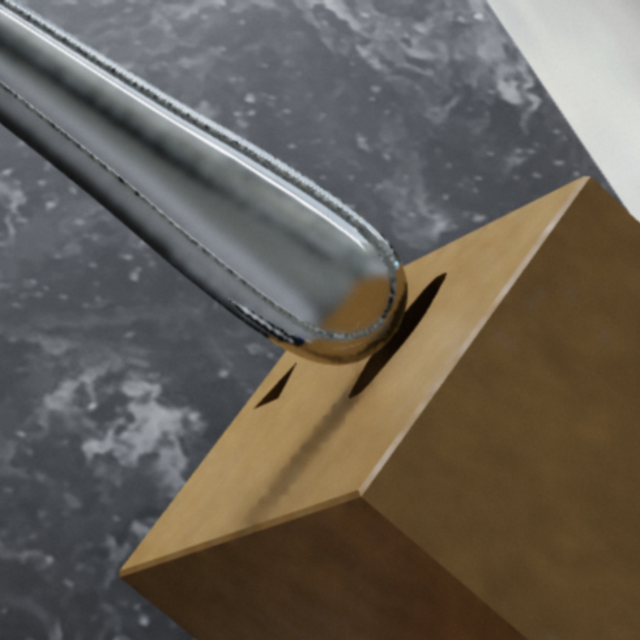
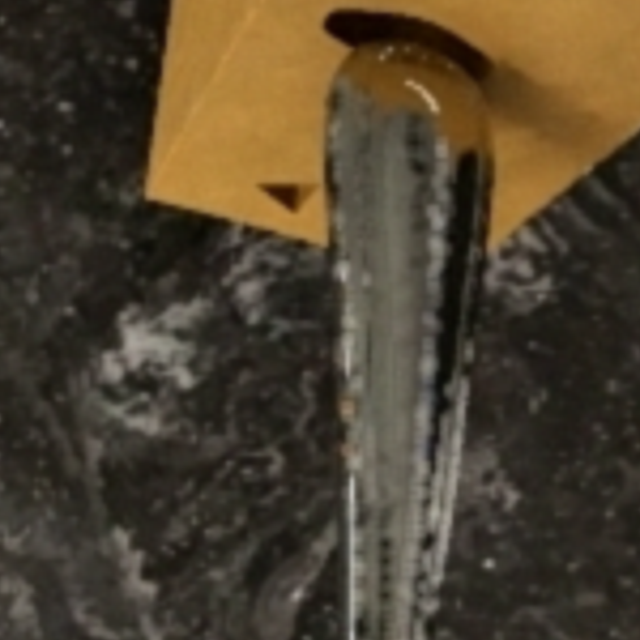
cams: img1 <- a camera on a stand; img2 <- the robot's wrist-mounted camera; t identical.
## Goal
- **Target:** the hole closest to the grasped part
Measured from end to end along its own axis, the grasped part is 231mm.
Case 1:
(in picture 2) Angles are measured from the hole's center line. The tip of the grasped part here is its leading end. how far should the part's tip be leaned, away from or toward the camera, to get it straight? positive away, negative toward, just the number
+7.4°

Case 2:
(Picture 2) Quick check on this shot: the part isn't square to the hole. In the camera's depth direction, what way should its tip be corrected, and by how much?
Away from the camera, 7.4°

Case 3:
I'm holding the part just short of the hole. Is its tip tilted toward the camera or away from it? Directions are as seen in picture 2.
Toward the camera.
